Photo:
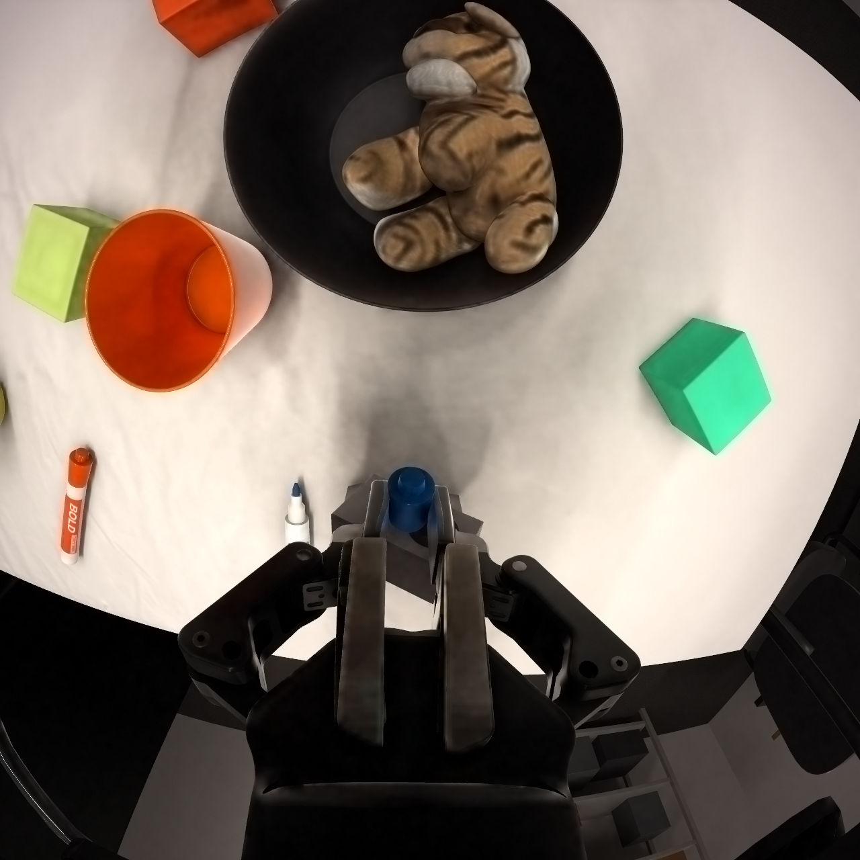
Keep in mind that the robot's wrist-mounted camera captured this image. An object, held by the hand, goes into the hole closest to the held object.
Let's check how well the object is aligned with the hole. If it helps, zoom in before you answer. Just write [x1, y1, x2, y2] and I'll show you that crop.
[310, 390, 500, 580]
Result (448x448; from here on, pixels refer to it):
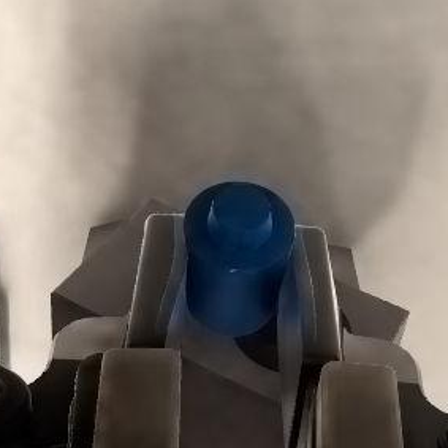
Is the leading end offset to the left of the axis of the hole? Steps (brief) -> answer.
Leading end at (230, 298), hole at (291, 329)
Gap along the axis ≈ 7.9 mm
Pushed straight in, it lands at (226, 328)
Its miss has a component of 64.2 px to the left
Scale that way ≈ 5.23 px/mm
Offset = 64.2 / 5.23 = 12.3 mm
Answer: yes
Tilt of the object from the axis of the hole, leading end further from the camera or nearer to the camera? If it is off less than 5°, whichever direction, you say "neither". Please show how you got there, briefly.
If it were straight, the object would be seen about 45° from end-on
It's seen about 32° from end-on
Its rear end leans 45 - 32 = 13° nearer to the camera, so its leading end points further from the camera
Answer: further
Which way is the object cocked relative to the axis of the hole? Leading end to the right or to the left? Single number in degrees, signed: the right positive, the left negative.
0
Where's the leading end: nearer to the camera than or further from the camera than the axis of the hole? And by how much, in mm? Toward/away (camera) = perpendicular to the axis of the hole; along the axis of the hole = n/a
nearer, 2.6 mm
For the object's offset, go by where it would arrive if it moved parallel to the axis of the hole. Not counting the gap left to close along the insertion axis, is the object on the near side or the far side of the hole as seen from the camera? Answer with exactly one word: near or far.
near
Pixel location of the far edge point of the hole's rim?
(297, 287)
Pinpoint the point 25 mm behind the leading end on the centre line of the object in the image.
(240, 220)
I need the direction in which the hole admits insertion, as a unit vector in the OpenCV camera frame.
[-0.13, 0.83, 0.55]
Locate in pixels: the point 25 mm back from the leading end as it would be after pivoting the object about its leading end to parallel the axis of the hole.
(245, 195)
